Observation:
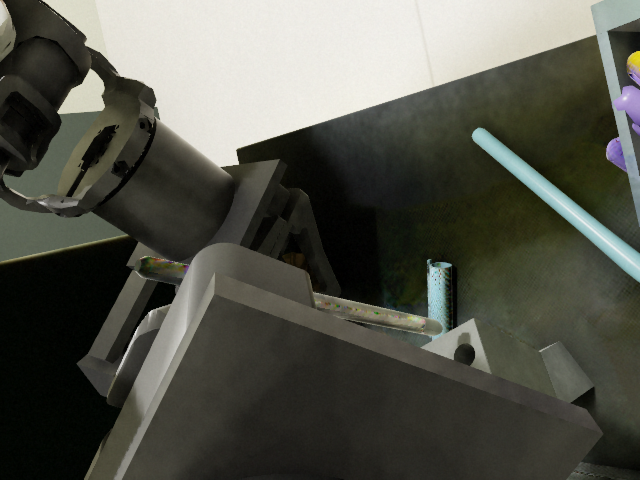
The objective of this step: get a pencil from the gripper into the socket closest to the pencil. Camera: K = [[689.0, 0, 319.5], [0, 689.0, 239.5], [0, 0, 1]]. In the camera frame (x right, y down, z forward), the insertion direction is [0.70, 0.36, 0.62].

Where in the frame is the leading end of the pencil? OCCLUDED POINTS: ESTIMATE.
[437, 328]
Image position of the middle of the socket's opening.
[464, 355]
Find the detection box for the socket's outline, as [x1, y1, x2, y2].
[453, 343, 475, 368]
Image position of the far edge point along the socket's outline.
[454, 351]
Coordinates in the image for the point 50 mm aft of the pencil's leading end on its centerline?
[352, 310]
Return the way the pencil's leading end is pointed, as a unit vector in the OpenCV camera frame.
[0.70, 0.21, 0.68]
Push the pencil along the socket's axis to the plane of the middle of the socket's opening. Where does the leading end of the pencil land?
[465, 341]
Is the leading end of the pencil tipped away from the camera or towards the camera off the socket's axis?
away
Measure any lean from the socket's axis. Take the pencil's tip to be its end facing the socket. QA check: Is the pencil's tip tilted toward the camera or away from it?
The tip is tilted 4.7° away from the camera.
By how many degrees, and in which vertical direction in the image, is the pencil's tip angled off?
8.1° up
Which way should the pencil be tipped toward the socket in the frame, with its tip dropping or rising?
dropping
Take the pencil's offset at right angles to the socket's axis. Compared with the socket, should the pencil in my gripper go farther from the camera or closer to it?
It should go closer to the camera.
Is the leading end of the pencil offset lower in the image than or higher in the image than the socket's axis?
higher
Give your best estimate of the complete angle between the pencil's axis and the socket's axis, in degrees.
9.3°
